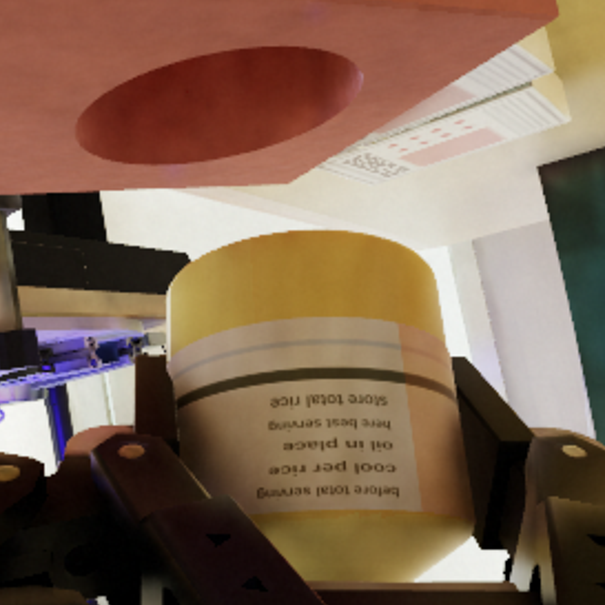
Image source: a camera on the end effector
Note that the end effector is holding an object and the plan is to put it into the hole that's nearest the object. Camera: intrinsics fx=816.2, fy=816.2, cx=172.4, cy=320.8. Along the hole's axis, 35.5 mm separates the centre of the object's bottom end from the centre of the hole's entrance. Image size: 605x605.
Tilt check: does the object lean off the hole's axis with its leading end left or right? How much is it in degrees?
Right, 6 degrees

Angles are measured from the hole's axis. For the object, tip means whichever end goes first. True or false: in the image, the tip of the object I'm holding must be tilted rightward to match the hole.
False

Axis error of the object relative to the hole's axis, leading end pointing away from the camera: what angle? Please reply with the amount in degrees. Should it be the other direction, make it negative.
17

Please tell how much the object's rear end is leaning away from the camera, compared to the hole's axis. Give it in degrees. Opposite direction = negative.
-17

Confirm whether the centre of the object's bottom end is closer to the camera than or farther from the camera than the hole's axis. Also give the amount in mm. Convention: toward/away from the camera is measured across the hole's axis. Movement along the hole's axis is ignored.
Farther, 10.9 mm

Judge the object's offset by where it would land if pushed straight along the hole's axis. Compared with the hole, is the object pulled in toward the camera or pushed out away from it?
Pushed out

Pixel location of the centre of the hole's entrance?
(218, 115)

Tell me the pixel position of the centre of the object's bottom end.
(297, 285)

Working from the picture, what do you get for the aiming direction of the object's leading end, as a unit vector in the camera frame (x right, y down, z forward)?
[-0.01, -0.92, 0.39]

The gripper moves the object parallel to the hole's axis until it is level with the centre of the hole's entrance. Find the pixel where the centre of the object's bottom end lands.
(266, 122)
